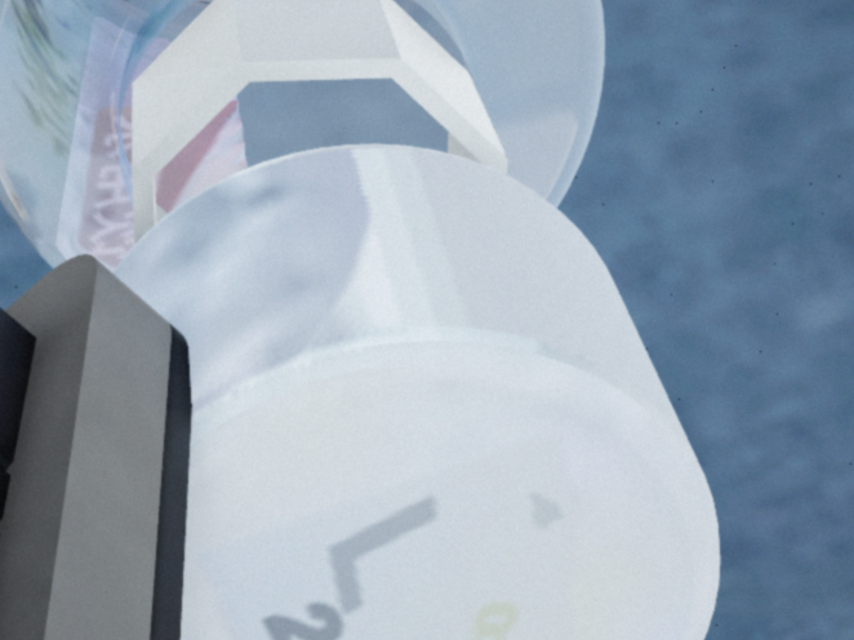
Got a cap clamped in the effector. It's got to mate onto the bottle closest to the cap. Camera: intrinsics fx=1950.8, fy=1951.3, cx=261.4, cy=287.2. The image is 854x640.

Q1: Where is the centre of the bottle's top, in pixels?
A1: [322, 238]

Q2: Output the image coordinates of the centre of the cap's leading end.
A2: [348, 381]

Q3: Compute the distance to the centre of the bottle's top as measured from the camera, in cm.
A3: 13.5 cm

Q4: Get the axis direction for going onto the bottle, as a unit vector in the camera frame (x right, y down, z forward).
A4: [-0.04, -0.44, 0.90]

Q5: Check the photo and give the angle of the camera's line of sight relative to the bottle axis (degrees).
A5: 25

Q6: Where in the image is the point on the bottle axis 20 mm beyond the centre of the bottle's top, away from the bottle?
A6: [346, 377]

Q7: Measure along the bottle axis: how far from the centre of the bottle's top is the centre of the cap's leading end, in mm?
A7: 21 mm

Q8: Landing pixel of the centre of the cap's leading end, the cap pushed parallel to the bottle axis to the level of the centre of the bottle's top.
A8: [323, 235]

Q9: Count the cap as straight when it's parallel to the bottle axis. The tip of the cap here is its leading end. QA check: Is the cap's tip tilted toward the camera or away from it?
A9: The tip is tilted 6° toward the camera.

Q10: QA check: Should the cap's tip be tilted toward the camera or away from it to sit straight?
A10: The tip should be tilted 6° away from the camera.

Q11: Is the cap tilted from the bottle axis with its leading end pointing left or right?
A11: left

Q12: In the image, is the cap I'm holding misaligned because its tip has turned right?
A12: No

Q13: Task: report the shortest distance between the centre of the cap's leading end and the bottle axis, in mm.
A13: 0
